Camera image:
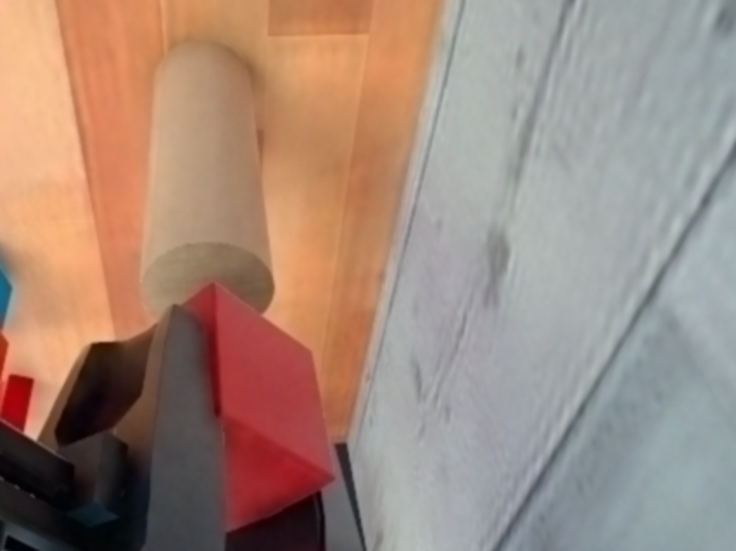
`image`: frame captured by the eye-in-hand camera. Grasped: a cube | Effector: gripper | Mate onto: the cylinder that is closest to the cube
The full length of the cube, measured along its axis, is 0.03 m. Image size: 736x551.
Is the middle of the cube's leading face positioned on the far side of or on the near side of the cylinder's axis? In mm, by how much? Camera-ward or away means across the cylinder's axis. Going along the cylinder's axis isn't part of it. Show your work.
Leading end at x=212, y=352, cylinder at x=207, y=291
Gap along the axis ≈ 14.0 mm
Pushed straight on, it lands at x=210, y=302
Its miss has a component of 11.1 px to the far side
Scale that way ≈ 3.17 px/mm
Offset = 11.1 / 3.17 = 3.5 mm
Final answer: far side, 3.5 mm

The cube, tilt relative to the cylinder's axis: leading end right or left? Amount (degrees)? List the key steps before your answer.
Leading end at x=212, y=352
10 mm back along its center line: x=214, y=391
If it were straight, that would be at x=213, y=393
The difference has a component of 0.8 px right
At about 5.15 px/mm, that's 0.8 / 5.15 = 0.2 mm
Its back end leans asin(0.2 / 10) = 1° that way, so its leading end points left
Final answer: left, 1°

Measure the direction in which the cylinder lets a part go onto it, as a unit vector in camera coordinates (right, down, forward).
[-0.03, -0.70, 0.71]

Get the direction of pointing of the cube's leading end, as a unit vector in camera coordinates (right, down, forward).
[-0.04, -0.67, 0.74]
